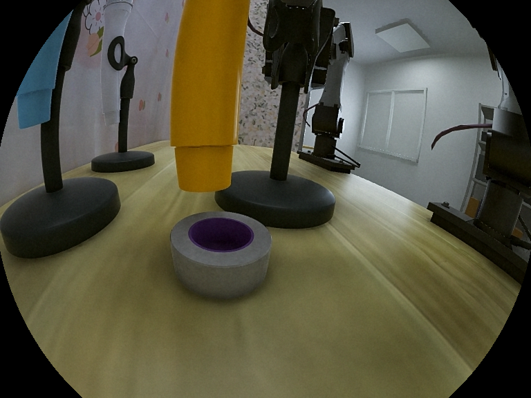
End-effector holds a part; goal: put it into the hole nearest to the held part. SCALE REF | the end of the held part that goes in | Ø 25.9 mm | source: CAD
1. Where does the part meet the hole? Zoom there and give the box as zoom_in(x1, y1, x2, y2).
zoom_in(100, 30, 410, 340)
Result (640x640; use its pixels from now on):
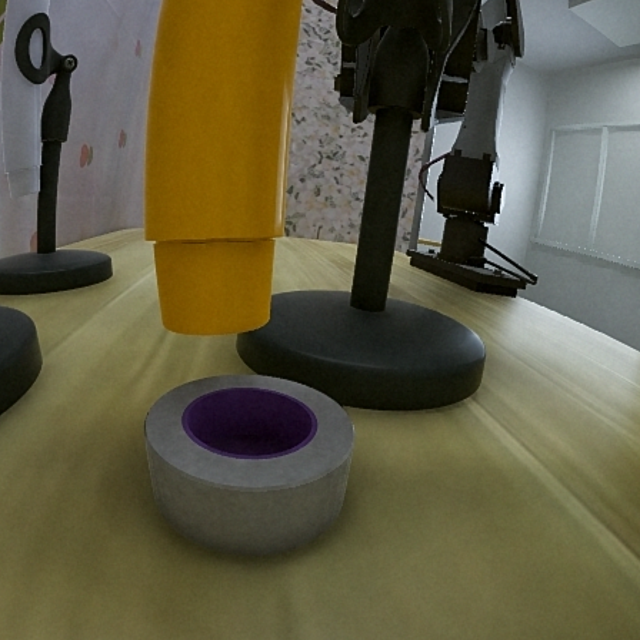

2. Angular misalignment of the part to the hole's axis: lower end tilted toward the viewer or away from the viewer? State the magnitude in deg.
Toward, 4°

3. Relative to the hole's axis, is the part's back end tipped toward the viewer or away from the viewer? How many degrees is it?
Away, 4°

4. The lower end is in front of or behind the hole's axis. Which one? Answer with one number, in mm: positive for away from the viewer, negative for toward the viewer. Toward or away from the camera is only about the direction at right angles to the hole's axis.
13.2

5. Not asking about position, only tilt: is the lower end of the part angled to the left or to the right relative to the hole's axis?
Right
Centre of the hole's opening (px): [249, 418]
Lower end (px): [216, 322]
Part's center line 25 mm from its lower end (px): [214, 209]
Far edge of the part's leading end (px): [218, 310]
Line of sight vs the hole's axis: 59°
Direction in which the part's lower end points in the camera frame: [-0.04, 0.95, 0.30]
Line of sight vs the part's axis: 77°

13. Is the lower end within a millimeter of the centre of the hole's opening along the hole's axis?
No
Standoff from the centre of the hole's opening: 16.7 mm
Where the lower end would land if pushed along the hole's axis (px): [214, 388]
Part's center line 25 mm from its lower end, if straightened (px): [223, 209]
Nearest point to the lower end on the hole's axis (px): [253, 344]
